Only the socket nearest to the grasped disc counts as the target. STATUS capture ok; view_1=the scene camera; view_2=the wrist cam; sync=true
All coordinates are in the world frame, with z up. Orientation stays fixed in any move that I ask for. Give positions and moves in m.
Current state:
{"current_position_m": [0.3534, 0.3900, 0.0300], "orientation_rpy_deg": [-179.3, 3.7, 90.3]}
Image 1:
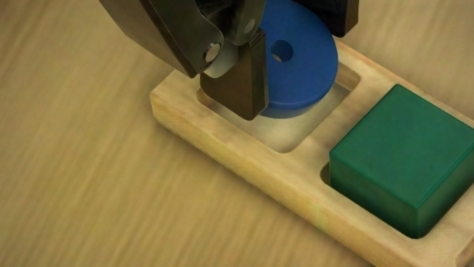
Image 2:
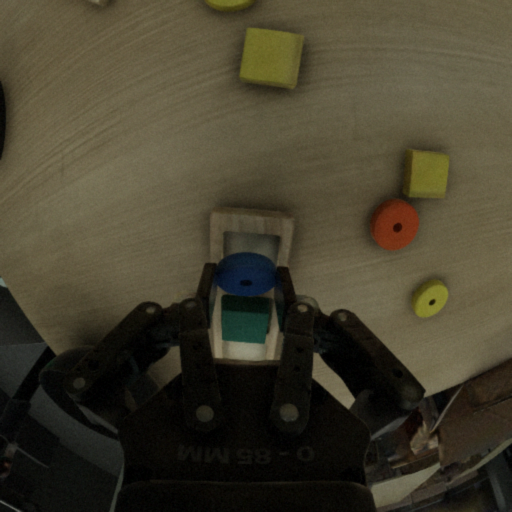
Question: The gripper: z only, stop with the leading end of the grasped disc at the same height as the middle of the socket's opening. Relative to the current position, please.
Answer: [0.0000, 0.0000, -0.0126]
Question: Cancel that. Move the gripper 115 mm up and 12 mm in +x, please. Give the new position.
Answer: [0.3654, 0.3900, 0.1450]
